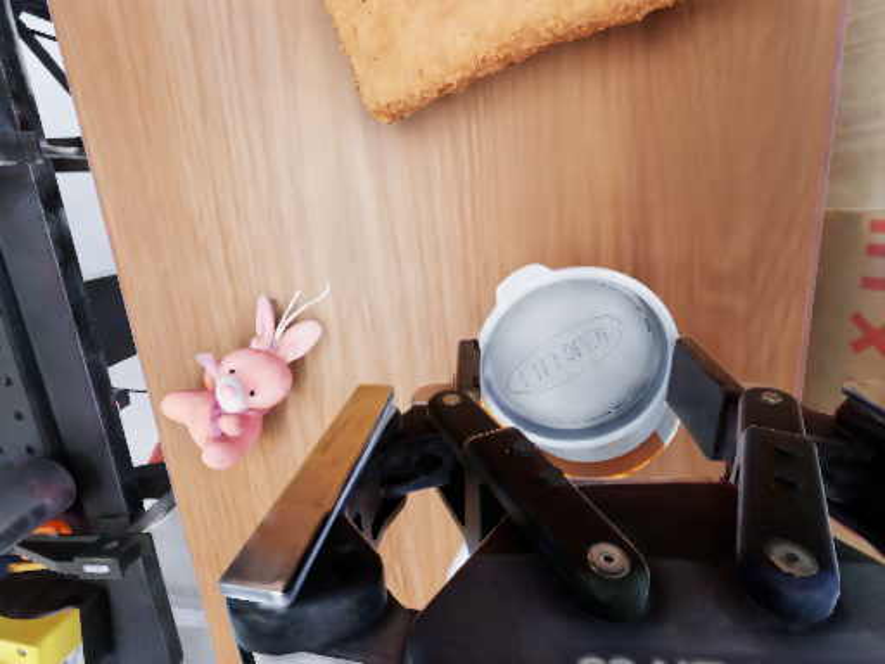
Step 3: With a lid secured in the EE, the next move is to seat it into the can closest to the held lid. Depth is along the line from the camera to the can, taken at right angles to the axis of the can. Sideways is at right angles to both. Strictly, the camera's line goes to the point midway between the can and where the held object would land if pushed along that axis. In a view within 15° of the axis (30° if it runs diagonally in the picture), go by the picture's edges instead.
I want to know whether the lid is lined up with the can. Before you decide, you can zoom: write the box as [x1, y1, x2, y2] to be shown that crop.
[330, 70, 820, 560]
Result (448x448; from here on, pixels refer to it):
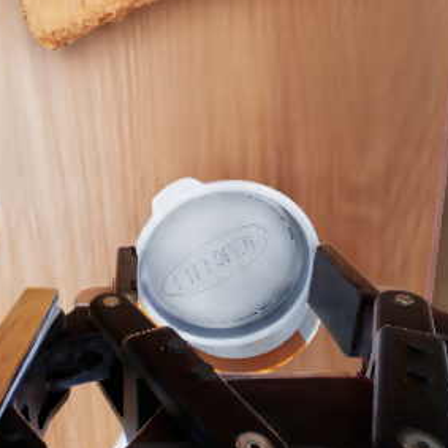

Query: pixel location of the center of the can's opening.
[240, 306]

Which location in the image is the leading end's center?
[219, 260]

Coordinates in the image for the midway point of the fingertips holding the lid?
[218, 260]

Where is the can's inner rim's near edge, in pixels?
[211, 239]

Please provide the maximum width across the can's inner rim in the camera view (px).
157

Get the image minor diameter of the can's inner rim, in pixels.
138

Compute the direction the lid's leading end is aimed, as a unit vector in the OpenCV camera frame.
[0.06, -0.39, 0.92]

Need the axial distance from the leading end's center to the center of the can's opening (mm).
8.7

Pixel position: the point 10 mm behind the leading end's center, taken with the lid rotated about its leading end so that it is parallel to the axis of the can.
[223, 268]

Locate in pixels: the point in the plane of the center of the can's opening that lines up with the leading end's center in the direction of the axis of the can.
[216, 253]

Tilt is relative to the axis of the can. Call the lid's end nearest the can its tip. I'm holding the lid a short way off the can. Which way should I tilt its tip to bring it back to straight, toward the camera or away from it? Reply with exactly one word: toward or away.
away

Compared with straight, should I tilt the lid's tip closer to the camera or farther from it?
Farther from the camera.

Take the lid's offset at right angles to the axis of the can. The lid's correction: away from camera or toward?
Away from the camera.

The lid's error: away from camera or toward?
Toward the camera.
